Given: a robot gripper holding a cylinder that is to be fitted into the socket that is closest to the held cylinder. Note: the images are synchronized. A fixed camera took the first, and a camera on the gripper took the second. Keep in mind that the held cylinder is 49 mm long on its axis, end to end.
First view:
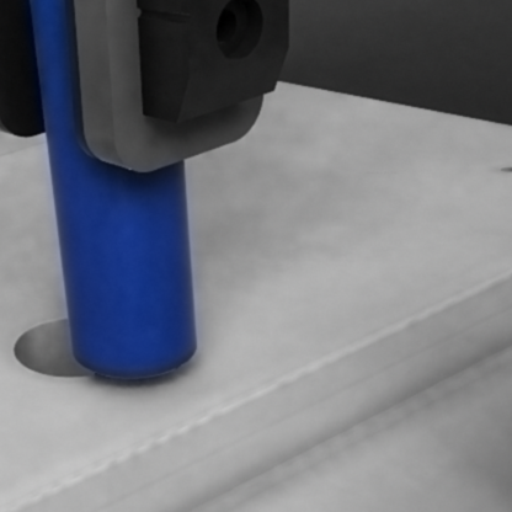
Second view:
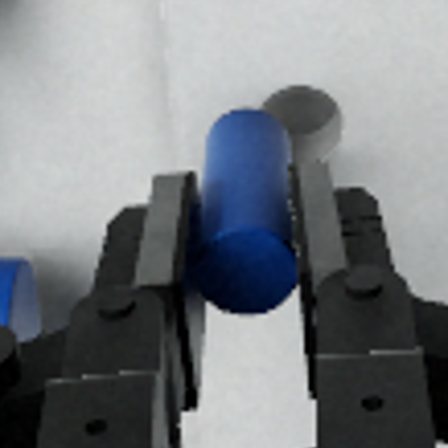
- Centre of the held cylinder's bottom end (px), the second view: [247, 145]
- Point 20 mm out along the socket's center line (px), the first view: [63, 213]
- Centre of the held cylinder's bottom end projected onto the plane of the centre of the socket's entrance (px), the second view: [247, 139]
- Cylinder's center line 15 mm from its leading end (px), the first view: [124, 245]
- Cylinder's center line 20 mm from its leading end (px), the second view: [247, 191]
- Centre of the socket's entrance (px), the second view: [299, 126]
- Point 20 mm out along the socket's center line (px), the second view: [303, 172]
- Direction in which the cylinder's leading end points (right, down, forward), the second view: [-0.05, -0.43, 0.90]
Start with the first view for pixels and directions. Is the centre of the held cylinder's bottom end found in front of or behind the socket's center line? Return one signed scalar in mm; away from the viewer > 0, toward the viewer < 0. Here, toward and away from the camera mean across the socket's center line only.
-6.8
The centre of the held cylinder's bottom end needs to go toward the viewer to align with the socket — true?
No
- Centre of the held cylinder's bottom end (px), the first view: [133, 348]
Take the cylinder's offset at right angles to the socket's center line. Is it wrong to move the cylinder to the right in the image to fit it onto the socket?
Yes
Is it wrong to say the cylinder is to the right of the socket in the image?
No
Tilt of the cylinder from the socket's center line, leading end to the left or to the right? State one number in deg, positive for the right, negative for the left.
+2
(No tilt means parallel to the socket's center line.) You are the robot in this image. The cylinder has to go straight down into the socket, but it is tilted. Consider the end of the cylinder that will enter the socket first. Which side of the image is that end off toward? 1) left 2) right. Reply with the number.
2
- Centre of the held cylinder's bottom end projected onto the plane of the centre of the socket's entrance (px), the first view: [135, 367]
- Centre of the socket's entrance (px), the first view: [74, 344]
